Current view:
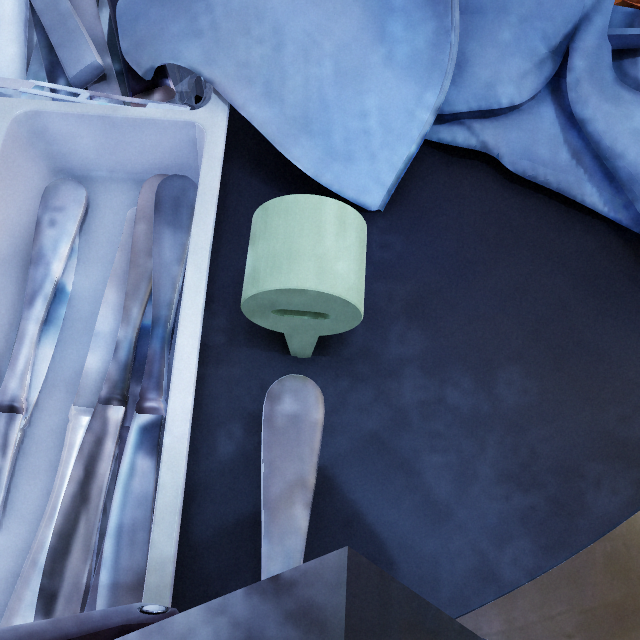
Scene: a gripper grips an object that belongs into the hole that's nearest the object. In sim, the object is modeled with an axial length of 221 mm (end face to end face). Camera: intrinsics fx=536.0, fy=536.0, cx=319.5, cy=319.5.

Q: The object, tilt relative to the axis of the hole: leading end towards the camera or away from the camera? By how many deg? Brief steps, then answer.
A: If it were straight, the object would be seen about 74° from end-on
It's seen about 68° from end-on
Its tail end leans 74 - 68 = 6° towards the camera, so its leading end points away from the camera
=> 6° away

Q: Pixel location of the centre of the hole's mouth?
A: (301,314)

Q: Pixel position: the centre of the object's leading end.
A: (296,375)

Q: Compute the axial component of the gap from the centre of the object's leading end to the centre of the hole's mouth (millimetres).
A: 24.0

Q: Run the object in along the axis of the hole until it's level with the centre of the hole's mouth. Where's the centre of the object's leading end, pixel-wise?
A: (302,312)
